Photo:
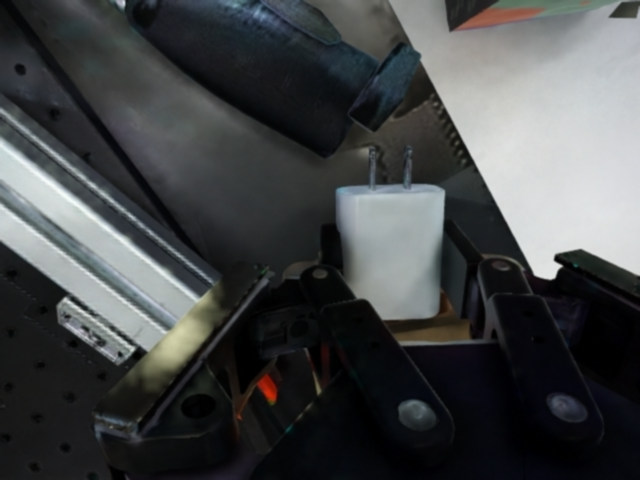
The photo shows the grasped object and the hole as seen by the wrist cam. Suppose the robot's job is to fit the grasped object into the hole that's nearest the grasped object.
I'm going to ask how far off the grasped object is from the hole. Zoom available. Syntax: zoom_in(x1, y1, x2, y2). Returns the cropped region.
zoom_in(250, 150, 540, 440)
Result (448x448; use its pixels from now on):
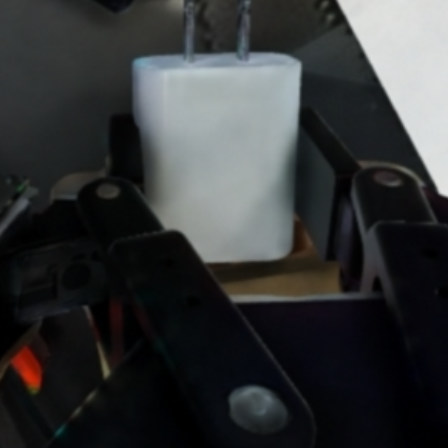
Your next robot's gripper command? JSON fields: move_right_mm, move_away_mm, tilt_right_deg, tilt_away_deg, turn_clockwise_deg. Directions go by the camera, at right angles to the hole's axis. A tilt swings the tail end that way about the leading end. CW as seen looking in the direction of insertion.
{"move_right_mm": 6.1, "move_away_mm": 9.9, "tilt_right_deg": -8, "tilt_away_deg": -1, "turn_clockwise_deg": 0}
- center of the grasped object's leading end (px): (212, 243)
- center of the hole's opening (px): (235, 241)
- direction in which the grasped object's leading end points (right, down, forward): [0.03, 0.97, 0.26]
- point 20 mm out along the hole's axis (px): (226, 172)
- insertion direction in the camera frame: [0.17, 0.95, 0.25]
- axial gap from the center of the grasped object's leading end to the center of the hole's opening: 4.7 mm
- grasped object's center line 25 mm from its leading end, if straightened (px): (199, 151)
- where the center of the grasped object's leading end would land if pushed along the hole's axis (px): (214, 260)
